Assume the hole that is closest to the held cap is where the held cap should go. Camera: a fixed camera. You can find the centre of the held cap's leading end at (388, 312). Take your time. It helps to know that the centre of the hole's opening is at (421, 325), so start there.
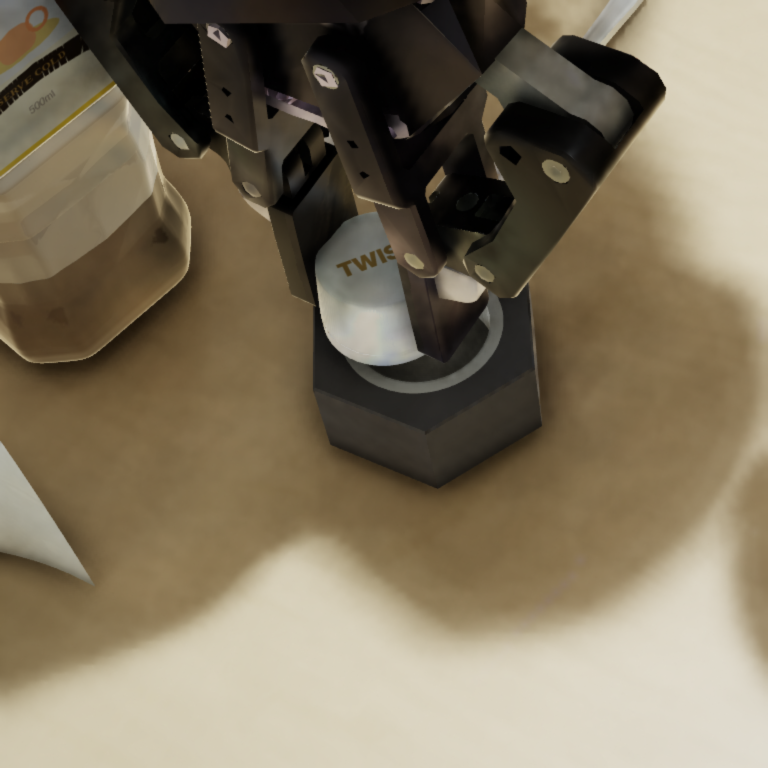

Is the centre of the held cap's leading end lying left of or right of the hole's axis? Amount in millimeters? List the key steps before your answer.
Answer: Bottom at (388, 312), hole at (421, 325)
Gap along the axis ≈ 3.6 mm
Pushed straight in, it lands at (390, 321)
Its miss has a component of 28.5 px left
Scale that way ≈ 4.12 px/mm
Offset = 28.5 / 4.12 = 6.9 mm
So: 6.9 mm left
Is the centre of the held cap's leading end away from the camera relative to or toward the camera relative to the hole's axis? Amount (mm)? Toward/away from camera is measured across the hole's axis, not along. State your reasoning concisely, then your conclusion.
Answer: Bottom at (388, 312), hole at (421, 325)
Gap along the axis ≈ 3.6 mm
Pushed straight in, it lands at (390, 321)
Its miss has a component of 10.9 px away from the camera
Scale that way ≈ 3.36 px/mm
Offset = 10.9 / 3.36 = 3.2 mm
So: 3.2 mm away
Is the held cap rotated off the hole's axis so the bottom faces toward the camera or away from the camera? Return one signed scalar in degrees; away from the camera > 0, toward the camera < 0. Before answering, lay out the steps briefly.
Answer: Bottom at (388, 312)
20 mm back along its center line: (379, 261)
If it were straight, that would be at (377, 263)
The difference has a component of 1.4 px away from the camera
At about 3.42 px/mm, that's 1.4 / 3.42 = 0.4 mm
Its rear end leans asin(0.4 / 20) = 1° that way, so its bottom points toward the camera
So: -1
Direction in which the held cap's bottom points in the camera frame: [0.11, 0.56, 0.82]
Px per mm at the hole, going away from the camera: 3.4
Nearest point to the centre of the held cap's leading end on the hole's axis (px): (419, 317)
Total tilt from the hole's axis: 2°
